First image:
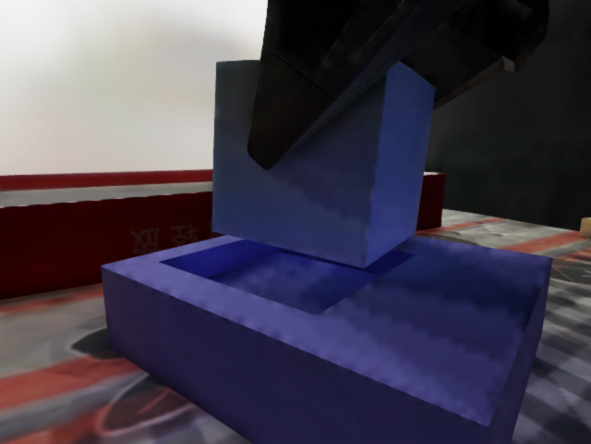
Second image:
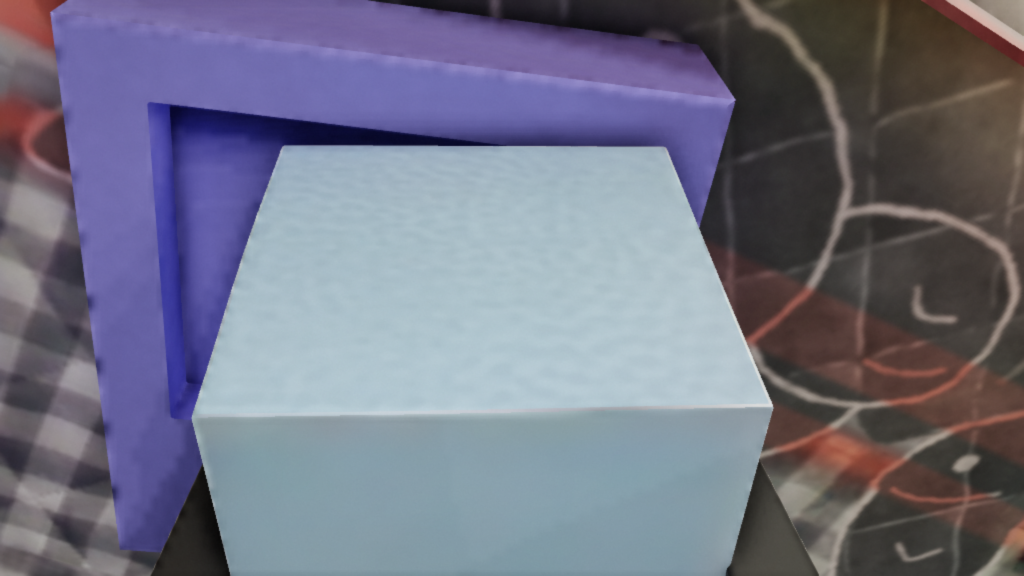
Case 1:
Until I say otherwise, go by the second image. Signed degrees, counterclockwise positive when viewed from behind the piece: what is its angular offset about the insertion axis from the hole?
+7
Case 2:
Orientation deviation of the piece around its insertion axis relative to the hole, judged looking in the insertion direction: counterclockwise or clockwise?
counterclockwise
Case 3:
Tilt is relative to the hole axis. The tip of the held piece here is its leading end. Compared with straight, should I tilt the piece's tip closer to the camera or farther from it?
Farther from the camera.
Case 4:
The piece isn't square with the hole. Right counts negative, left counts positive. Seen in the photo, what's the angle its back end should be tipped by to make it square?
2°
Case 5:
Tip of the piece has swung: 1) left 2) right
1
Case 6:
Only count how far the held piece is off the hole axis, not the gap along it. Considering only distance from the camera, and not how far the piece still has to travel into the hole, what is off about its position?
It is too close to the camera
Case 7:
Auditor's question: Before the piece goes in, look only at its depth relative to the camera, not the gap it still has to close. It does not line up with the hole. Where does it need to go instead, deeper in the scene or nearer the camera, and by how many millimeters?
Deeper in the scene, 4.6 mm
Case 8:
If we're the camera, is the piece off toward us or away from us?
toward us
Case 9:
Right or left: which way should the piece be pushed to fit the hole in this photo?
It should be pushed to the left.
